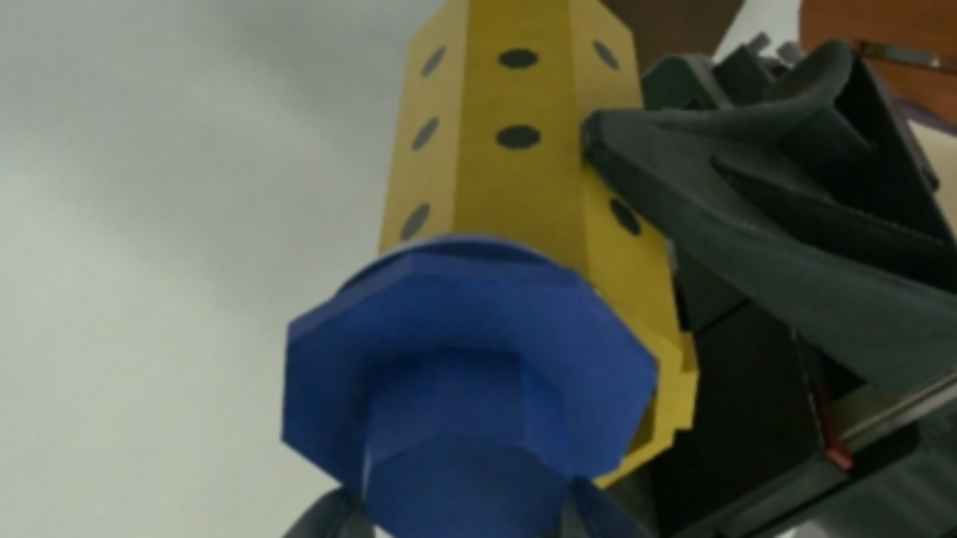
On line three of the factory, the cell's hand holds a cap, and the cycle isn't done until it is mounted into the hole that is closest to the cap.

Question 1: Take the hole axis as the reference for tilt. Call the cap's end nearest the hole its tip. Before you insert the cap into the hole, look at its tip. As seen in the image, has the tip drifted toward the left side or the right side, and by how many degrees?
The left side, 3 degrees
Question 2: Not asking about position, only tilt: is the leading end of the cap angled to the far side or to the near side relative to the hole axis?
near side
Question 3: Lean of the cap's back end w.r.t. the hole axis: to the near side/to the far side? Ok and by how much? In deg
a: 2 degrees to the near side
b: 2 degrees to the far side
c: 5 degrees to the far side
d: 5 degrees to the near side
c
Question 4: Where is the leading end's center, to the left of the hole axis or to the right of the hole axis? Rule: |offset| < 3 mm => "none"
left
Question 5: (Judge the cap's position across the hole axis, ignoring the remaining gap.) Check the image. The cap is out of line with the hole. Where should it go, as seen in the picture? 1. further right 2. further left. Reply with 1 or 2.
1
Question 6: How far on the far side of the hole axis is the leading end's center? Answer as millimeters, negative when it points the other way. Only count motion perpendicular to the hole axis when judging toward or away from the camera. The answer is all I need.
-17.5
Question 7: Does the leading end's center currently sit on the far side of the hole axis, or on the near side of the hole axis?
near side
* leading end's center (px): (461, 327)
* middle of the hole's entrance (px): (520, 403)
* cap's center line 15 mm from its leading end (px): (463, 411)
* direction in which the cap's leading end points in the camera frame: [0.00, -0.75, 0.67]
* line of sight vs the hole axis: 45 degrees
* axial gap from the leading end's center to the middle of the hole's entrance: 3.1 mm
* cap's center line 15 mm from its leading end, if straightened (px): (456, 405)
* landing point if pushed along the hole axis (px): (461, 313)
